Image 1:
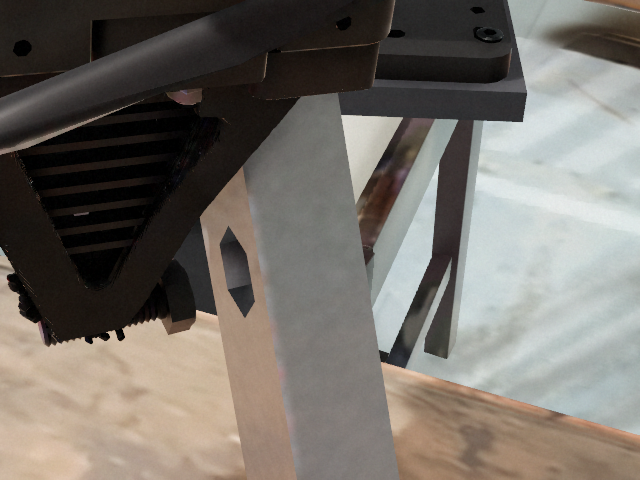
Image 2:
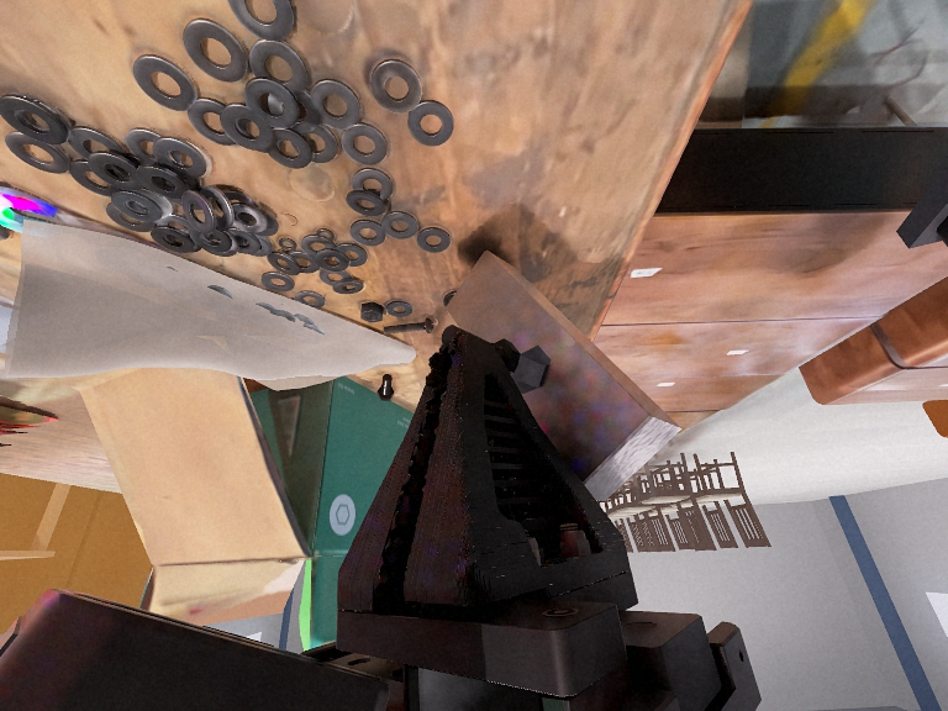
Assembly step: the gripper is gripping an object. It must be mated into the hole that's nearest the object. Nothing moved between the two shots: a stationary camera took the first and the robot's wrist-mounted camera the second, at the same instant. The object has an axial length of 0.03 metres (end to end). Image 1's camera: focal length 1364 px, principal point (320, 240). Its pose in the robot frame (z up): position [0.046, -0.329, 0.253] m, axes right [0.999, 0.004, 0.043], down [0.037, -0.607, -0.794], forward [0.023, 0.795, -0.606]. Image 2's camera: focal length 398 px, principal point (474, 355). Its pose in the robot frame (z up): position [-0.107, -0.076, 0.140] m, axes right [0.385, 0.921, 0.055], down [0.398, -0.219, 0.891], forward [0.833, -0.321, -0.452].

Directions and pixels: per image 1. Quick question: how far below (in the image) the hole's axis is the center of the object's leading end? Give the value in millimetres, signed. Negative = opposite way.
1.9
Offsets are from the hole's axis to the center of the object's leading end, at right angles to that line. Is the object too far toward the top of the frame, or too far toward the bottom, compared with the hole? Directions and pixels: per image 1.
Too far toward the bottom
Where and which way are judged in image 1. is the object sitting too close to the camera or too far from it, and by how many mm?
too close to the camera, 0.9 mm
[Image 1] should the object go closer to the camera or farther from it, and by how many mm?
farther from the camera, 0.9 mm
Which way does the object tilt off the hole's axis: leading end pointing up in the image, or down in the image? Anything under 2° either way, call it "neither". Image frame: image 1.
neither
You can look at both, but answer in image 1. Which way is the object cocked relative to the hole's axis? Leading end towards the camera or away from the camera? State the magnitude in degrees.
towards, 2°
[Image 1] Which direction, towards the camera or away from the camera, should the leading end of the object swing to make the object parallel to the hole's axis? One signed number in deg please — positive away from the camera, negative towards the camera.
2
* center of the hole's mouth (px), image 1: (236, 272)
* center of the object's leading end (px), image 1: (186, 293)
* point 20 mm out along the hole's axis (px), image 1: (144, 293)
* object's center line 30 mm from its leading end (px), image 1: (41, 329)
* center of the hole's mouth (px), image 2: (530, 369)
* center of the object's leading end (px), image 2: (506, 361)
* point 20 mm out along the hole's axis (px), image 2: (495, 355)
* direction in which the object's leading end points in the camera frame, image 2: [0.71, 0.31, 0.63]
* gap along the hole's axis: 11.7 mm
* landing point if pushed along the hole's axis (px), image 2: (526, 369)
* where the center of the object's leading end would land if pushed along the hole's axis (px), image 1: (240, 280)
